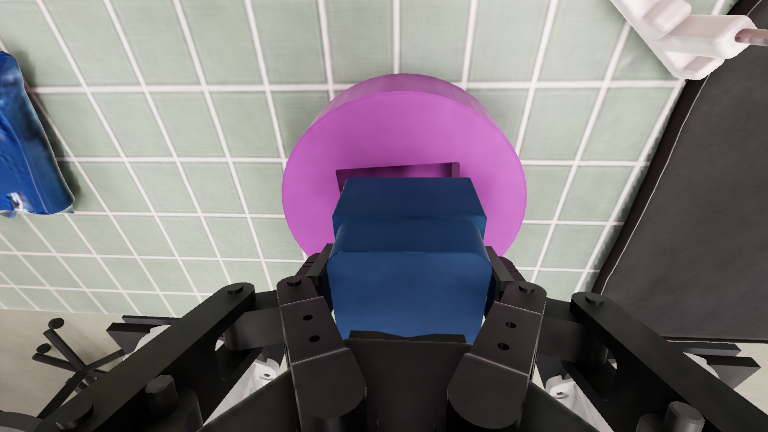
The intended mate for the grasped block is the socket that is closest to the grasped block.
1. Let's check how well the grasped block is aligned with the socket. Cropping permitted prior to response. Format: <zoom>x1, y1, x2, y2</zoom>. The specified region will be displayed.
<zoom>260, 120, 500, 360</zoom>
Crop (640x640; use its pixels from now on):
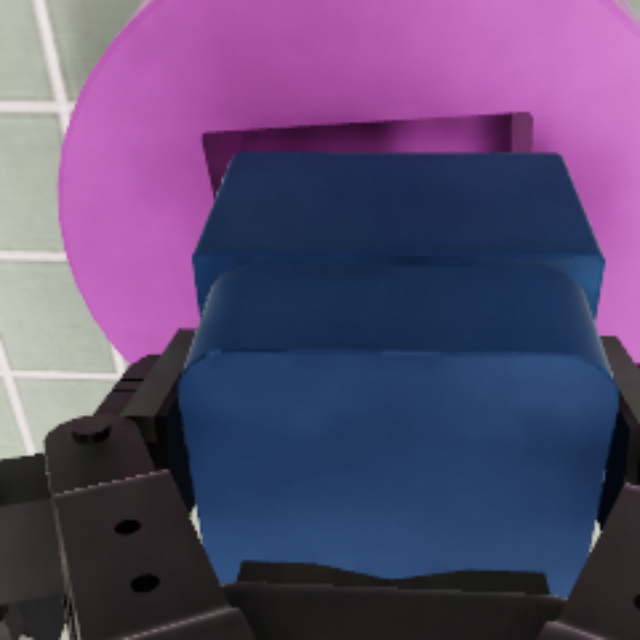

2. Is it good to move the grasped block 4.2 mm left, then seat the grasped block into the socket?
Not yet. Tilt the grasped block's back end 4° away from the camera, pivoting on its leading end. Twist it 4° counterclockwise, as seen from its back end. Then make that move, and push it straight in.

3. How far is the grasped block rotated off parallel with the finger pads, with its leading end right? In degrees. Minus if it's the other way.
0

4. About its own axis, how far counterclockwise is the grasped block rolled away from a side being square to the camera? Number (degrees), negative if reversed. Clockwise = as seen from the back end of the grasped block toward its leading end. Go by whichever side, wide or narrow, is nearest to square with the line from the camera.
0
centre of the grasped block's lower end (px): (393, 290)
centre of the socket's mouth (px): (375, 258)
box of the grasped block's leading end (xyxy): [231, 152, 563, 407]
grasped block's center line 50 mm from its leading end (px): (392, 464)
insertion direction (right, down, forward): [0.07, -0.58, 0.81]
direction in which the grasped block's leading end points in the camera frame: [0.07, -0.52, 0.85]
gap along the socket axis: 12.3 mm
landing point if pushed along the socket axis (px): (393, 256)
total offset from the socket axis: 4.3 mm
